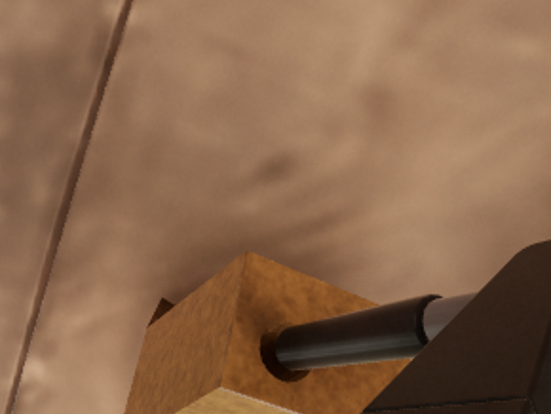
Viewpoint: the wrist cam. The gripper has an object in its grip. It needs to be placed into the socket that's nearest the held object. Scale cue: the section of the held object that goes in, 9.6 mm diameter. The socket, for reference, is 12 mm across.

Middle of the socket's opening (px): [287, 351]
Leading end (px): [289, 349]
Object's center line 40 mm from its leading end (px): [426, 325]
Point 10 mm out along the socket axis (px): [313, 336]
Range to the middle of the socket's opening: 18.7 cm
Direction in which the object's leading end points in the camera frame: [-0.63, 0.24, 0.74]
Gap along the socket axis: 1.6 mm
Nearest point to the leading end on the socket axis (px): [291, 349]
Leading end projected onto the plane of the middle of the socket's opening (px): [285, 351]
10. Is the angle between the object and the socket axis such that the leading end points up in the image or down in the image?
Up
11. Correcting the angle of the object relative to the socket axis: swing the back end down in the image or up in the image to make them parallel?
Up
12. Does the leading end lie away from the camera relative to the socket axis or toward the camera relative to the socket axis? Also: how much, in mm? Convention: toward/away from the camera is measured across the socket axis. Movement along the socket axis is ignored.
Toward, 0.4 mm
